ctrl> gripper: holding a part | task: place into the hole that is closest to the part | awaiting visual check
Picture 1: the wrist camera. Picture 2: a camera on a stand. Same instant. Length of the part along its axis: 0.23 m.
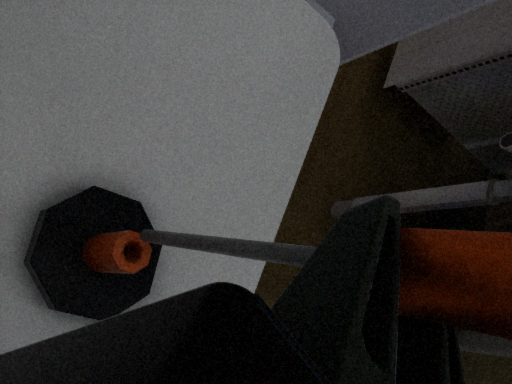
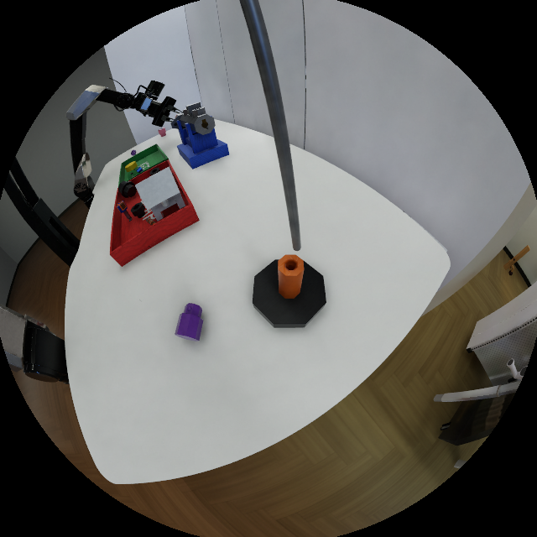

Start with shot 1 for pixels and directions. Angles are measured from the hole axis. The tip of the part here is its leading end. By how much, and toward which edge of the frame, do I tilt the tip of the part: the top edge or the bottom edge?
4.7° toward the bottom edge
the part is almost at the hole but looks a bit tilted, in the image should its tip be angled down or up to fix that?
its tip should be angled down.
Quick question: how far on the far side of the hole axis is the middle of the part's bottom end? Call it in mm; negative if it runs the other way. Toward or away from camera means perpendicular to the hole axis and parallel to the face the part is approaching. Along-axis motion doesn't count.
1.5
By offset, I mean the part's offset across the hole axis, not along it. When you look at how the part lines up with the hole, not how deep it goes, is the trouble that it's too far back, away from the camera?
Yes
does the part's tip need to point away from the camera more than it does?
no
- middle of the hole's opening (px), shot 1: (132, 251)
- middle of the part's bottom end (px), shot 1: (144, 235)
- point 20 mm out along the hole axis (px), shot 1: (150, 250)
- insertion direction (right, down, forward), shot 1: [-0.59, 0.10, 0.80]
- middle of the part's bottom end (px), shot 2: (297, 248)
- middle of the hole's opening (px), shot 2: (290, 264)
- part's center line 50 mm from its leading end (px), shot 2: (290, 195)
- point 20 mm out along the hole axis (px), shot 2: (291, 248)
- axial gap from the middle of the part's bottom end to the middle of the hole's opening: 11.8 mm
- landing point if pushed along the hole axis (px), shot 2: (296, 258)
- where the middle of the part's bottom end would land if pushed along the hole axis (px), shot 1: (134, 236)
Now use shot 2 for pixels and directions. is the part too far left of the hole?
no
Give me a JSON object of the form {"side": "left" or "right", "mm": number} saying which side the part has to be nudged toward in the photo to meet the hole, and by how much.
{"side": "left", "mm": 3.9}
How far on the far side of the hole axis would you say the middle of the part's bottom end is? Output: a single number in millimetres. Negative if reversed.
6.6
